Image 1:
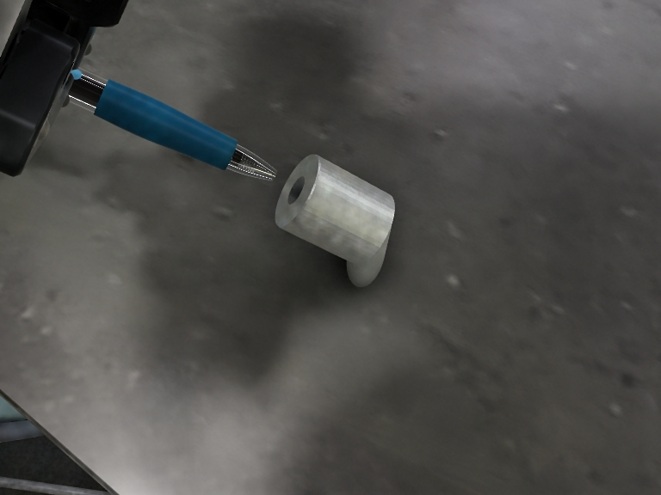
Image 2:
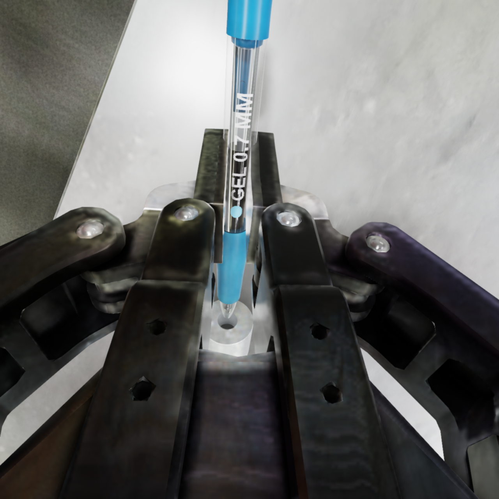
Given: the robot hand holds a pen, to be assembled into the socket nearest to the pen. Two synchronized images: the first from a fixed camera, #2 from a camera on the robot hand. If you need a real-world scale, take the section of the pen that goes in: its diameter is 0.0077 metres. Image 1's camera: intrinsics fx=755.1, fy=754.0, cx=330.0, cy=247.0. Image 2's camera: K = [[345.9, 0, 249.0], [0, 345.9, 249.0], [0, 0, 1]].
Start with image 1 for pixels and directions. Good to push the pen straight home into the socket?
Not yet. Swing the pen's rear end 3° up in the image and 6° toward the camera, pivoting on its leading end. Shift the pen 1.0 mm down in the image and 2.3 mm away from the camera. Then push it straight in.

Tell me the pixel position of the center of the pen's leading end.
(274, 175)

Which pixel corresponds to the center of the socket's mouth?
(296, 190)

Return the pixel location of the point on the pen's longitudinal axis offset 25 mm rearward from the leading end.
(197, 140)

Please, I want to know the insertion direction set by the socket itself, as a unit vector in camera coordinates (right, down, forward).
[0.82, 0.40, 0.40]

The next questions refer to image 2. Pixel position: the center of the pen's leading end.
(227, 315)

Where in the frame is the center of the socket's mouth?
(227, 320)

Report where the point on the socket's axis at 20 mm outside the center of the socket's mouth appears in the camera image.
(228, 298)

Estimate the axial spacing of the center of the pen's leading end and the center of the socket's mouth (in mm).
9.1 mm

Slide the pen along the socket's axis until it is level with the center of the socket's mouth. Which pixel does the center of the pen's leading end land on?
(226, 324)

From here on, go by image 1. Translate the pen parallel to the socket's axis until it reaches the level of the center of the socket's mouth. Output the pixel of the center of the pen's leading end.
(299, 188)

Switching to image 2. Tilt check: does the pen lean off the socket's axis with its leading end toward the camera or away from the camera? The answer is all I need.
toward

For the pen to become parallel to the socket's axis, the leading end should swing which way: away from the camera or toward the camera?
away
